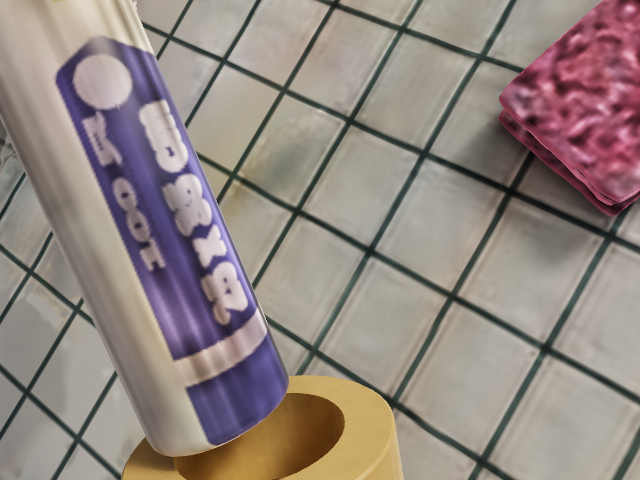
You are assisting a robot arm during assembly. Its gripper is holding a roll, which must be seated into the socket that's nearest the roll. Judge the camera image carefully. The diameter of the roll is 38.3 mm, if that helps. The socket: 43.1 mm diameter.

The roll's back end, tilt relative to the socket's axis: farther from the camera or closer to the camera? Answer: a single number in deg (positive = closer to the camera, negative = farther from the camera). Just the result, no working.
-4
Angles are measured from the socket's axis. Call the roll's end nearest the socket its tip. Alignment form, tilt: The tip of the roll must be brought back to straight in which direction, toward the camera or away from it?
The tip must be brought back 4° away from the camera.
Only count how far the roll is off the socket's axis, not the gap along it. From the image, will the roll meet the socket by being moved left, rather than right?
No
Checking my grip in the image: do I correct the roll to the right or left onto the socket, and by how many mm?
Right, 7.8 mm
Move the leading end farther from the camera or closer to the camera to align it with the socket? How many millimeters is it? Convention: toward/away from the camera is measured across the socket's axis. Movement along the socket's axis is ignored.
Closer, 6.5 mm
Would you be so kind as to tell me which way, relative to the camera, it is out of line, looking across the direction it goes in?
Away from the camera
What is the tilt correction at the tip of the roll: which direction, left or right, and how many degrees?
Left, 11°
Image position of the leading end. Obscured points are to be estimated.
[225, 415]
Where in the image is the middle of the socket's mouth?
[260, 433]
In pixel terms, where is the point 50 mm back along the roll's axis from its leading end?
[148, 238]
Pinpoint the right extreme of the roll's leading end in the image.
[289, 385]
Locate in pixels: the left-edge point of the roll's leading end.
[158, 447]
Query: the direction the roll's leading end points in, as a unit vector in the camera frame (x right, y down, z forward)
[0.36, 0.92, 0.12]
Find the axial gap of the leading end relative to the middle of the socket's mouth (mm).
3.9 mm
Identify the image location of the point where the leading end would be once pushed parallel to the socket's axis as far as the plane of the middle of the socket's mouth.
[228, 429]
